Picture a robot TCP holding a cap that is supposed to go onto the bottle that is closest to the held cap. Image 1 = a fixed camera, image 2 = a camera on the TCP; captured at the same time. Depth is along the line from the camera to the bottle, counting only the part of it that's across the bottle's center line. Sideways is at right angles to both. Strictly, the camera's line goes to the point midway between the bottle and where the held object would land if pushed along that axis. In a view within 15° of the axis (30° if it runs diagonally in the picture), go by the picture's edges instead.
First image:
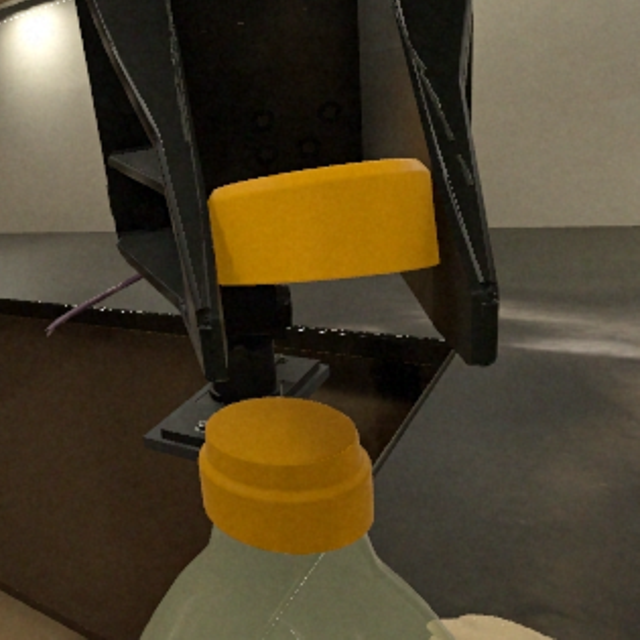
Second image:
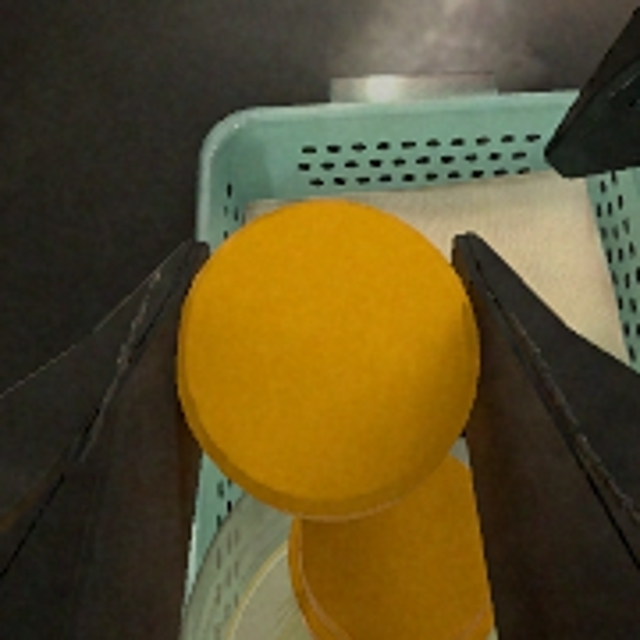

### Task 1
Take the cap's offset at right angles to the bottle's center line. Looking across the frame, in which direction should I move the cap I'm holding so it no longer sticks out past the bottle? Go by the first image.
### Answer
To the left.
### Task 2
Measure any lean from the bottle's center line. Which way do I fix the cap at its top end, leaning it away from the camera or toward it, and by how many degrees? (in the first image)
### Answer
Toward the camera, 13°
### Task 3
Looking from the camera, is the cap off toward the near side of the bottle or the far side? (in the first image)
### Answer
Near side
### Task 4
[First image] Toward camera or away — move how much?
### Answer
9.4 mm away from the camera.
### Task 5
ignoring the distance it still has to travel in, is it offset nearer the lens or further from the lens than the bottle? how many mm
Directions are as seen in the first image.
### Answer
nearer the lens, 9.4 mm
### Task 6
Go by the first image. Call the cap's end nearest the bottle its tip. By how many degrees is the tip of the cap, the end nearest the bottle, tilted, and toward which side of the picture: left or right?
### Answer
2° to the right
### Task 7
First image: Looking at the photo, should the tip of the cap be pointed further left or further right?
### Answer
It should be pointed further left.
